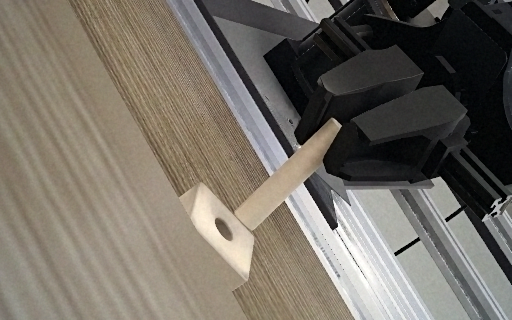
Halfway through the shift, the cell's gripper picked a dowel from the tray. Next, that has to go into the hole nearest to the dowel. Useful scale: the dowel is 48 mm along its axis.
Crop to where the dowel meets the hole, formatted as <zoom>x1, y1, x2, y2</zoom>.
<zoom>190, 140, 340, 290</zoom>
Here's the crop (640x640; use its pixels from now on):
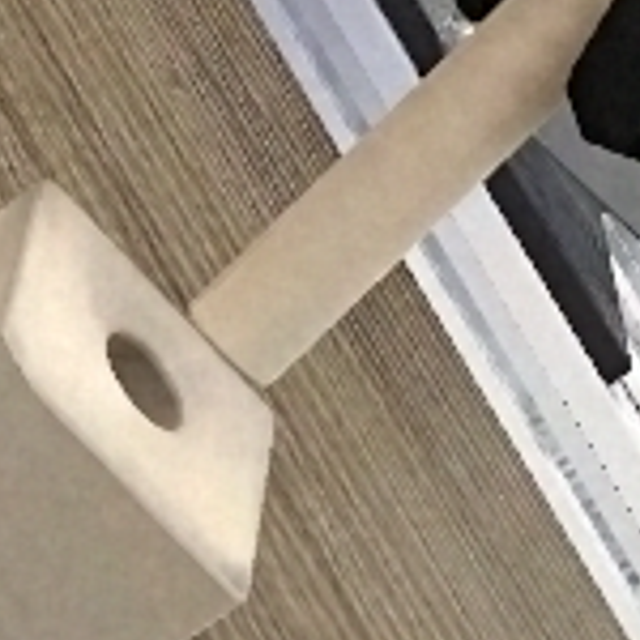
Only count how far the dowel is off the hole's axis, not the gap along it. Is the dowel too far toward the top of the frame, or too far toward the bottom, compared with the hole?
Too far toward the bottom
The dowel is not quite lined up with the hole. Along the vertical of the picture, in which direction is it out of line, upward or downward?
Downward
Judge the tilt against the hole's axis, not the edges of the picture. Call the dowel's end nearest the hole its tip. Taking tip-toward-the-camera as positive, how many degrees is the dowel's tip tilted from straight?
12.1 degrees
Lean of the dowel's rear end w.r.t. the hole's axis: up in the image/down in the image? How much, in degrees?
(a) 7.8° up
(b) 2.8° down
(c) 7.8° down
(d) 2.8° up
a
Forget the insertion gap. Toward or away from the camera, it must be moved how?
Away from the camera
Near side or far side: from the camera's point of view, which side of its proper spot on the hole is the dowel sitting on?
Near side
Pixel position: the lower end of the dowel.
(225, 348)
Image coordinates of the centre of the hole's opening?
(147, 379)
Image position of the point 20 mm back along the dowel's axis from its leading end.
(400, 180)
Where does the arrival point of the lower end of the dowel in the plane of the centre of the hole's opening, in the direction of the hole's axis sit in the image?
(152, 400)
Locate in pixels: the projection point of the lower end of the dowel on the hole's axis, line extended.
(220, 326)
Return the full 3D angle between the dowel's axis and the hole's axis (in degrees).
14.4
